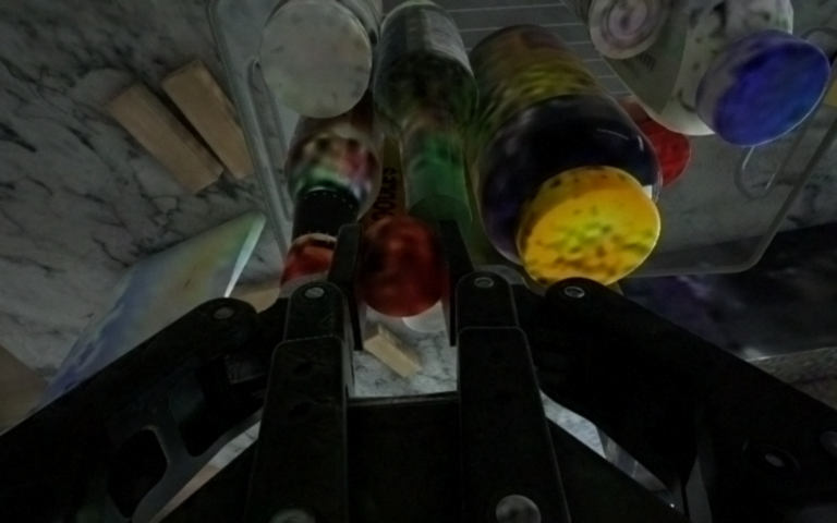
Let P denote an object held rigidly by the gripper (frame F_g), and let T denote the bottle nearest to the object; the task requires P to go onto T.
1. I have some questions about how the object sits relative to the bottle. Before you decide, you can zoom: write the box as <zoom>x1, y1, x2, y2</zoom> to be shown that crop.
<zoom>290, 130, 520, 360</zoom>
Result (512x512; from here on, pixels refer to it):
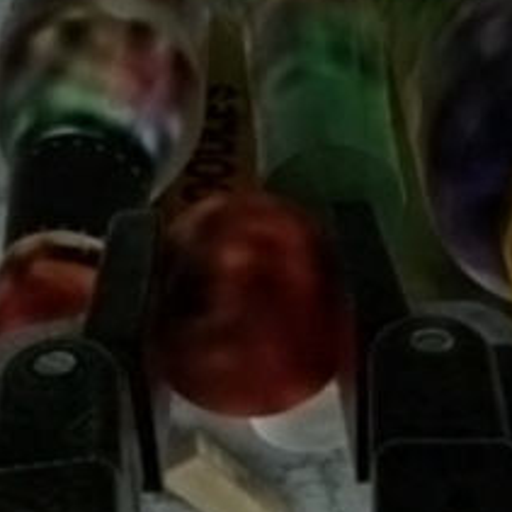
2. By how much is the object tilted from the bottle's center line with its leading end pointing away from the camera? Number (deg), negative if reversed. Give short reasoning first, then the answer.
If it were straight, the object would be seen about 41° from end-on
It's seen about 36° from end-on
Its back end leans 41 - 36 = 5° toward the camera, so its leading end points away from the camera
Answer: 5
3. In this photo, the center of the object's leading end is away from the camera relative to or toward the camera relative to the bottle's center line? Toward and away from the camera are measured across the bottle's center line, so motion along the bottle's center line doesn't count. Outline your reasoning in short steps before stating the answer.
Leading end at (245, 266), bottle at (332, 206)
Gap along the axis ≈ 9.7 mm
Pushed straight on, it lands at (244, 222)
Its miss has a component of 10.7 px away from the camera
Scale that way ≈ 5.42 px/mm
Offset = 10.7 / 5.42 = 2.0 mm
Answer: away
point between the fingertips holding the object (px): (246, 266)
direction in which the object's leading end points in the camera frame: [-0.05, -0.60, 0.80]
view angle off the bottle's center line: 38 deg
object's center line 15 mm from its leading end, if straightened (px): (245, 341)
